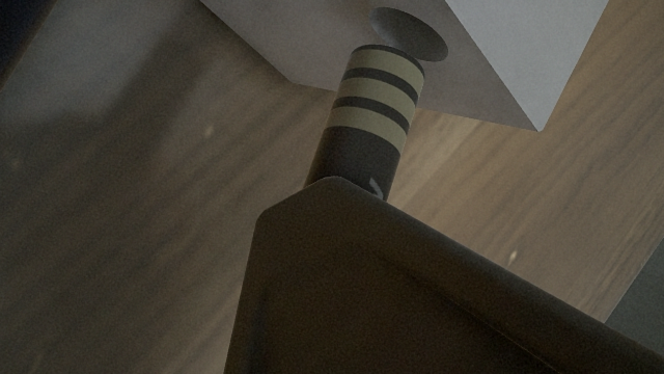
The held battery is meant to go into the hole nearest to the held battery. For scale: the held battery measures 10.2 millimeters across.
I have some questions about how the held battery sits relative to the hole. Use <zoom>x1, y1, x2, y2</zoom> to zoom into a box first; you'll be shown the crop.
<zoom>260, 0, 560, 300</zoom>
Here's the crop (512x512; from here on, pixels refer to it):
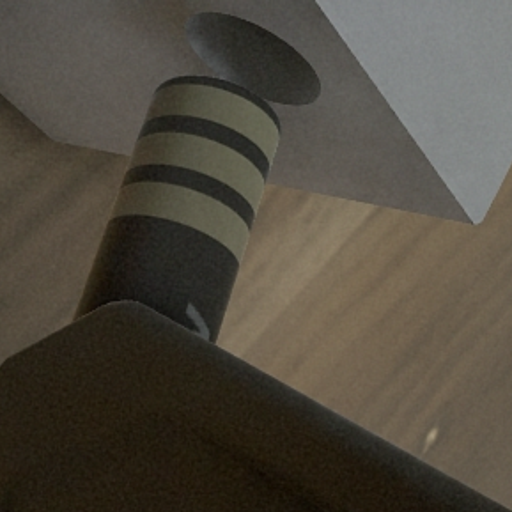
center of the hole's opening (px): [251, 60]
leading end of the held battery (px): [221, 101]
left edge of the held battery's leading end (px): [158, 77]
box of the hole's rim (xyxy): [185, 12, 320, 105]
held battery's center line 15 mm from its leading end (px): [162, 275]
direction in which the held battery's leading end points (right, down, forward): [0.31, -0.90, 0.30]
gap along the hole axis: 3 mm
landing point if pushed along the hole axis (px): [239, 68]

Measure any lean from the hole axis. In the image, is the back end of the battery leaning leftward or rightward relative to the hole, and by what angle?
Rightward, 10°

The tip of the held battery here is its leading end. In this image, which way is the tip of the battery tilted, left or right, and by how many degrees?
Left, 10 degrees

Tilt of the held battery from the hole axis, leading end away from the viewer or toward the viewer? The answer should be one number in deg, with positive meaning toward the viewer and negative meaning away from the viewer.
-9

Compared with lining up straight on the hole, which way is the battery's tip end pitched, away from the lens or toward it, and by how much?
Away from the lens, 9°

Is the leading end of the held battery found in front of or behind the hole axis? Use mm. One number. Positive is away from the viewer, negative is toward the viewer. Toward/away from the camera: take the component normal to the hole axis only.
+2

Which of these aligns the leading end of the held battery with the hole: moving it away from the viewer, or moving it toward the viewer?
toward
